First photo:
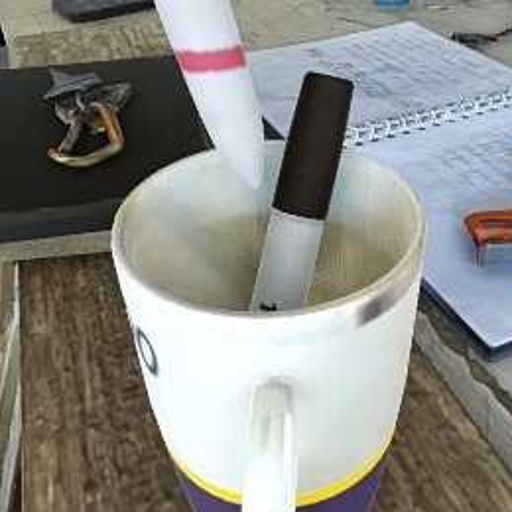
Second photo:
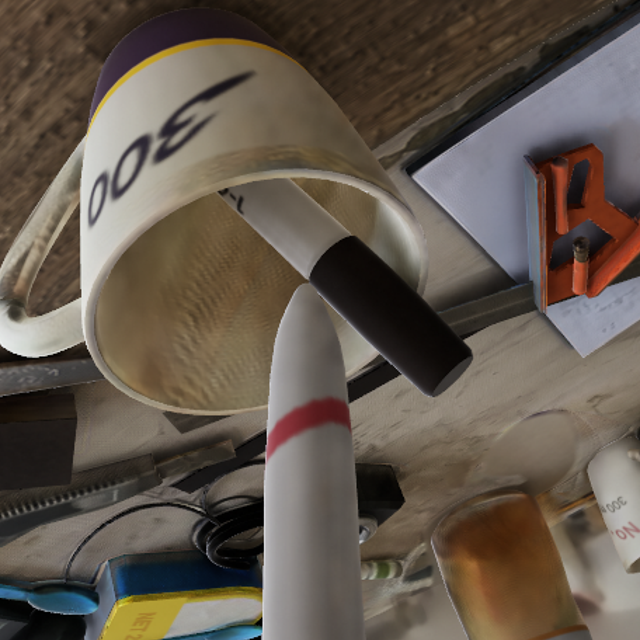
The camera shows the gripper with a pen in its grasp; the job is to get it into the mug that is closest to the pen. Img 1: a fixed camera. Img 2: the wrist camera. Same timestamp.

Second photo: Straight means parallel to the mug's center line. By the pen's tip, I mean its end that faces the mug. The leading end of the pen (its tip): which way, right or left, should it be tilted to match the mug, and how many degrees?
Left, 13°
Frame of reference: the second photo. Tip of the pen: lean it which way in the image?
Left
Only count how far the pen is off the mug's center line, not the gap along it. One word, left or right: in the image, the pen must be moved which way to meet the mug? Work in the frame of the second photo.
left
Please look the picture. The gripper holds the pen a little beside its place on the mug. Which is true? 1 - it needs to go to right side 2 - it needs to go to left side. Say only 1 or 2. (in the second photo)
2
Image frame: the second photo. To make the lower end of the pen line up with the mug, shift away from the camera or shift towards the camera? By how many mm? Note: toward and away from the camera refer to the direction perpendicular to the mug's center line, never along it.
4 mm away
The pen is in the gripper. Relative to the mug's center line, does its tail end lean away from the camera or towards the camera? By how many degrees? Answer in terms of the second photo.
11° towards
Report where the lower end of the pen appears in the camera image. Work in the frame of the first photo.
x=256, y=187
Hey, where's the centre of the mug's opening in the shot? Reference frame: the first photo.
x=268, y=214
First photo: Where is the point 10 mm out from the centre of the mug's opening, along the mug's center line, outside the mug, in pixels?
x=266, y=183
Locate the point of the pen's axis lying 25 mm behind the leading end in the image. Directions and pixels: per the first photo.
x=233, y=122
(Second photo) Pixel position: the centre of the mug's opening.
x=260, y=308
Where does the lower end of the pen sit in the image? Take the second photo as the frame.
x=305, y=284
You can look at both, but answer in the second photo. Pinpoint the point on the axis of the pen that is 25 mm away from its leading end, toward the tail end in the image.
x=307, y=360
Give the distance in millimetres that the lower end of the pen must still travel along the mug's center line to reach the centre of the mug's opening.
1 mm
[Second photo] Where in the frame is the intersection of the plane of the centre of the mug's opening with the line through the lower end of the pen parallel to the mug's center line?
x=304, y=280
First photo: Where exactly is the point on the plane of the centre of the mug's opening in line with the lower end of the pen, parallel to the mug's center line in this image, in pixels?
x=256, y=191
